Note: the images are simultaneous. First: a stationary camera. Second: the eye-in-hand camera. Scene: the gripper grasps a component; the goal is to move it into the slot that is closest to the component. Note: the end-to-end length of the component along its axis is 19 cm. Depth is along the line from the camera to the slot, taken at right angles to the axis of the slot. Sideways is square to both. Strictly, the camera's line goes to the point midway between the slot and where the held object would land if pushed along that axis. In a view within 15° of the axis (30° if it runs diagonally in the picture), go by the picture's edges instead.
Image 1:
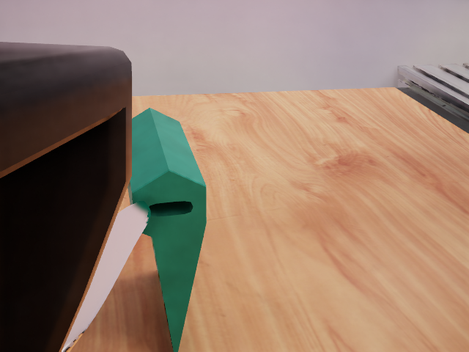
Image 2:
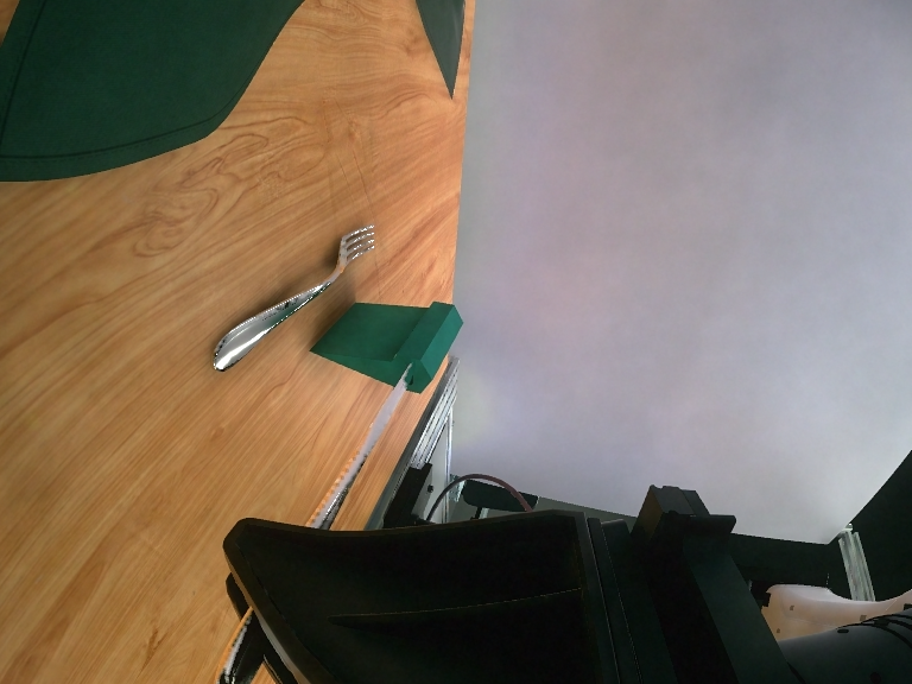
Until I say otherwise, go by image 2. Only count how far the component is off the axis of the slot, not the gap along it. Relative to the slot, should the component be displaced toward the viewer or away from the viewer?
Away from the viewer
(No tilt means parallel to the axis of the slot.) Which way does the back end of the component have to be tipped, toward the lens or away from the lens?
Away from the lens
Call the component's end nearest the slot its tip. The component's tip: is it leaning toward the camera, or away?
away
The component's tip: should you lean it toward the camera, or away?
toward
